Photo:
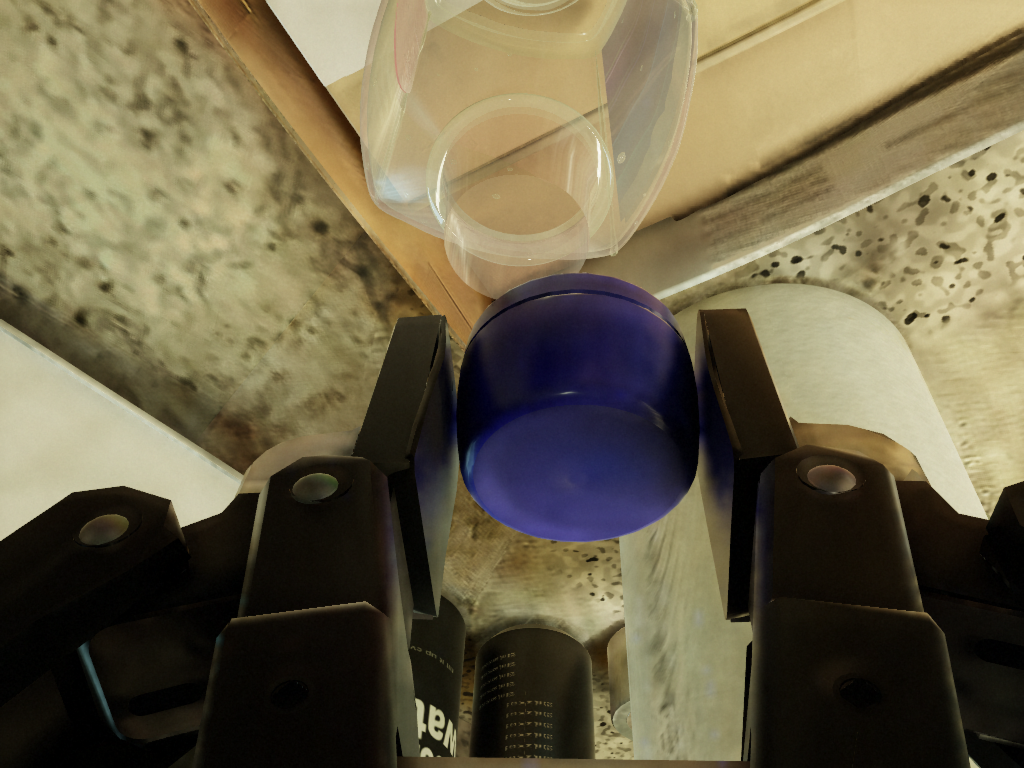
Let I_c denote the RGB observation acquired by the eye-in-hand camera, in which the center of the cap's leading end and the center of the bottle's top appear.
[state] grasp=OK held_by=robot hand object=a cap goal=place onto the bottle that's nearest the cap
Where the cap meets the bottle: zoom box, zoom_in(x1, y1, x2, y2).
zoom_in(450, 50, 870, 470)
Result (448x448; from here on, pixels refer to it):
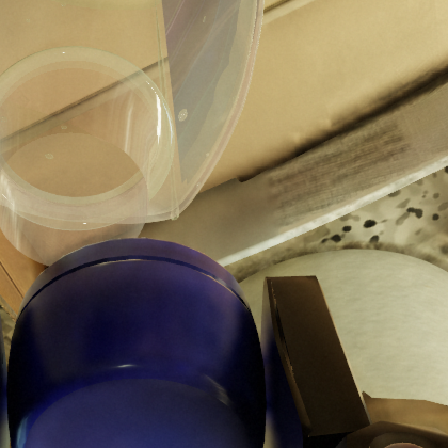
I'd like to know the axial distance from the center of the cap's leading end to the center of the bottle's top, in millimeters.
25.5 mm
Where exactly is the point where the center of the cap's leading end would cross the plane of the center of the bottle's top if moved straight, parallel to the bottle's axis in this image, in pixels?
x=130, y=220
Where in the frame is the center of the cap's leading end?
x=133, y=325
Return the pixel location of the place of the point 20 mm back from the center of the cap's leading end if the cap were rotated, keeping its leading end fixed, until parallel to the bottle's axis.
x=136, y=433
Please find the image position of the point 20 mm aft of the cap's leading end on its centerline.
x=136, y=444
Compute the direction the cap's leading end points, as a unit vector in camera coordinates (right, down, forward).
[0.03, -0.70, 0.71]
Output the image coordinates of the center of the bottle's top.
x=71, y=204
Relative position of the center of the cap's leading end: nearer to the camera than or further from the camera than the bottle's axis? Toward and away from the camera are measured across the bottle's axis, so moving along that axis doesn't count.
Further
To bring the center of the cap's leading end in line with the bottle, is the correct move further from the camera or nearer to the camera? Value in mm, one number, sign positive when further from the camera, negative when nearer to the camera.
-2.6
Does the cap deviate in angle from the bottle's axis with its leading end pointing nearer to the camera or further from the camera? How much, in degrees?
Nearer, 6 degrees
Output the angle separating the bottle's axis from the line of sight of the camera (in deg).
31 degrees
